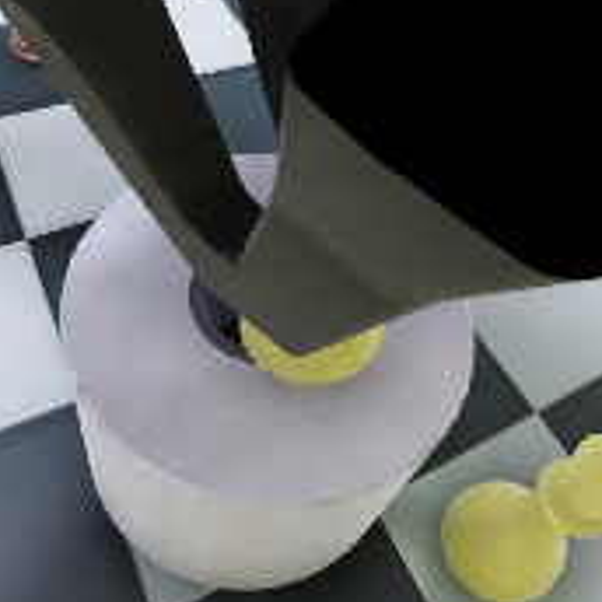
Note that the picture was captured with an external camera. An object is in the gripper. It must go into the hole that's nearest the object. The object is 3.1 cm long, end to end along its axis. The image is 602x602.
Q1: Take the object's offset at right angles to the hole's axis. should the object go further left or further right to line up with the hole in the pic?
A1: further left

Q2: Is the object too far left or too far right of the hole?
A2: right

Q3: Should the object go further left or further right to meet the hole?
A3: left

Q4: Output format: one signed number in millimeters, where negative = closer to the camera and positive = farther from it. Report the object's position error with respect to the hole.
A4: -3.8

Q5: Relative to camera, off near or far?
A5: Near

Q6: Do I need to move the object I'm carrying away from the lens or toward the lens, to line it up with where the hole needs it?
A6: I need to move it away from the lens.

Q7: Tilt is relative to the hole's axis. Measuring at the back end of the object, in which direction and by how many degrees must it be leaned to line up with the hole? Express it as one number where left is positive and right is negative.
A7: -5°

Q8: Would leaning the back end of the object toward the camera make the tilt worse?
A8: Yes

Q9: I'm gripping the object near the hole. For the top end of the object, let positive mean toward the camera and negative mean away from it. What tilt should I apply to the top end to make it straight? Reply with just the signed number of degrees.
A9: -5
